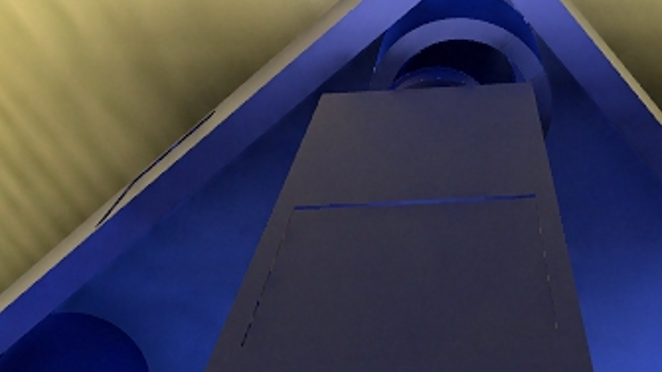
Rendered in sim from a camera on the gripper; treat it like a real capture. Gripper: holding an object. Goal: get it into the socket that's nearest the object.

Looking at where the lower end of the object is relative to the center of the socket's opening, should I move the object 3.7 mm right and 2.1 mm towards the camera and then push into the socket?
Yes. It's already straight, so go ahead.
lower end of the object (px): [437, 121]
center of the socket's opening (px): [459, 109]
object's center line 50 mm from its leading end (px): [426, 268]
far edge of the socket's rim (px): [457, 176]
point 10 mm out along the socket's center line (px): [459, 129]
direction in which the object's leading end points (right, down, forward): [0.04, -0.37, 0.93]
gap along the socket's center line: 0.8 mm
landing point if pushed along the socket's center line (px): [437, 120]
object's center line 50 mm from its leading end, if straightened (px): [429, 260]
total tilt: 1°
